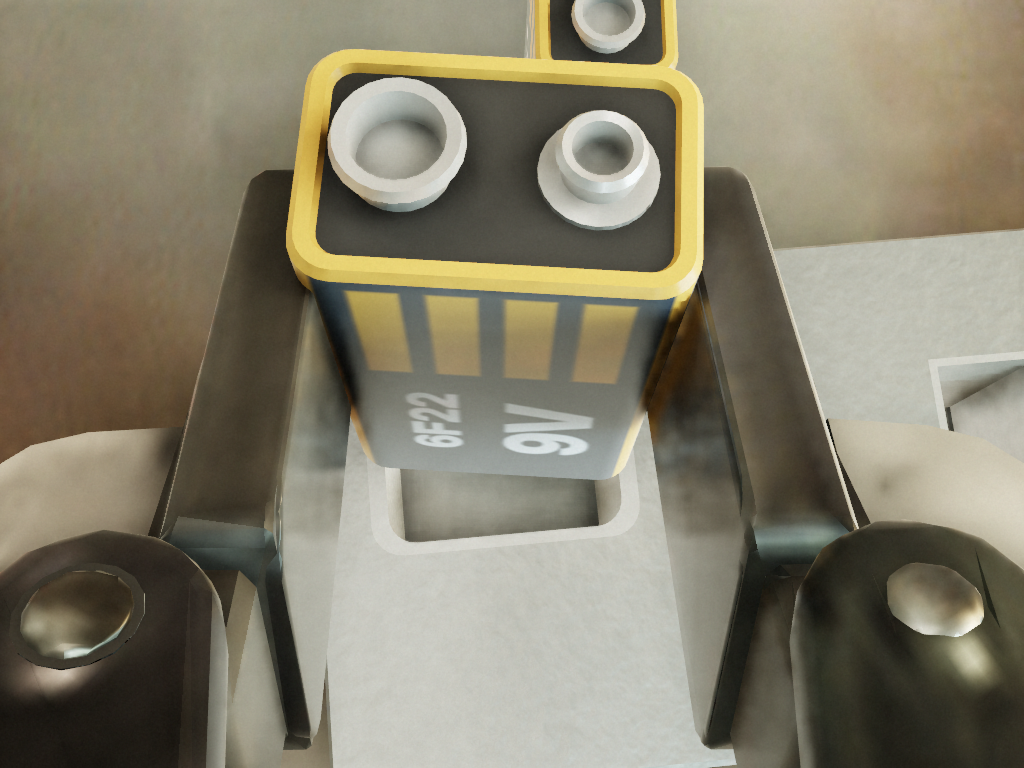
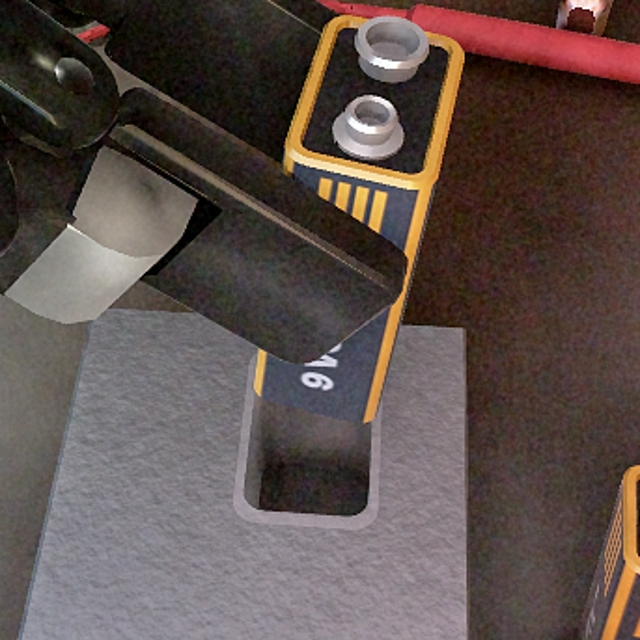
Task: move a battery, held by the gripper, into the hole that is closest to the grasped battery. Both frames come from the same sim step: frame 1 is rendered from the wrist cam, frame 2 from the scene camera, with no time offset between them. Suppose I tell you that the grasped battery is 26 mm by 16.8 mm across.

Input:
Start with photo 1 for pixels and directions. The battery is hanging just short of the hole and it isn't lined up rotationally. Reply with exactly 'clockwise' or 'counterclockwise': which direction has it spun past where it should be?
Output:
clockwise
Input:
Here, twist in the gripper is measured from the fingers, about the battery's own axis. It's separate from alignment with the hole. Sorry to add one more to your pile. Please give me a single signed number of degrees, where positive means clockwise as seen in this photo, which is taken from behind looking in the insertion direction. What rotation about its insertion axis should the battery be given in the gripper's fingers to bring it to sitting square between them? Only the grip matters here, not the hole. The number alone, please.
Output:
-4
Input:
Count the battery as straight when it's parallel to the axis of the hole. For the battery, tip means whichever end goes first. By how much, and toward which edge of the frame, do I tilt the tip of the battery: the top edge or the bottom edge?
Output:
6° toward the top edge
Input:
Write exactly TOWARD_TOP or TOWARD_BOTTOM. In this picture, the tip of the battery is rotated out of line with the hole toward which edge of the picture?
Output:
TOWARD_BOTTOM
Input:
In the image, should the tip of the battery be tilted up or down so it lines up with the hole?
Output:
up
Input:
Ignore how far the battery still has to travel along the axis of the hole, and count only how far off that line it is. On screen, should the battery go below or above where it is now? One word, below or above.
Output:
below
